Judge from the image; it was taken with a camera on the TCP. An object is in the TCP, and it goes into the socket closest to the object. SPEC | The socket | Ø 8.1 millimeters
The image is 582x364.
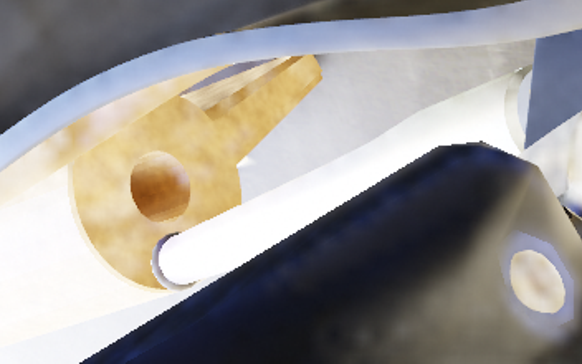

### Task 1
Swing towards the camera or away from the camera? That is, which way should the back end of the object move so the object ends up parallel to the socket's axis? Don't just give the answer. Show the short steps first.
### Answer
Leading end at (176, 262)
50 mm back along its center line: (482, 142)
If it were straight, that would be at (536, 145)
The difference has a component of 46.2 px towards the camera
At about 7.3 px/mm, that's 46.2 / 7.3 = 6.3 mm
Its back end leans asin(6.3 / 50) = 7° that way, so its leading end points away from the camera
Answer: away
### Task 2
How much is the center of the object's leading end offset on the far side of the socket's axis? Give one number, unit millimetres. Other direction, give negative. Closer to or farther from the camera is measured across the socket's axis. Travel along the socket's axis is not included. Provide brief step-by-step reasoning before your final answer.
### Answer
Leading end at (176, 262), socket at (160, 187)
Gap along the axis ≈ 10.0 mm
Pushed straight in, it lands at (114, 282)
Its miss has a component of 72.2 px towards the camera
Scale that way ≈ 7.65 px/mm
Offset = 72.2 / 7.65 = 9.4 mm
Answer: -9.4
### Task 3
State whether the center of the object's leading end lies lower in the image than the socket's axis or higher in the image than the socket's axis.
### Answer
lower
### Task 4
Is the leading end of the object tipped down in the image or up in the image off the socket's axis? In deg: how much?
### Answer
down, 2°
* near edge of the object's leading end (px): (150, 272)
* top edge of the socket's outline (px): (149, 152)
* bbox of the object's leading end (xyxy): [149, 233, 202, 292]
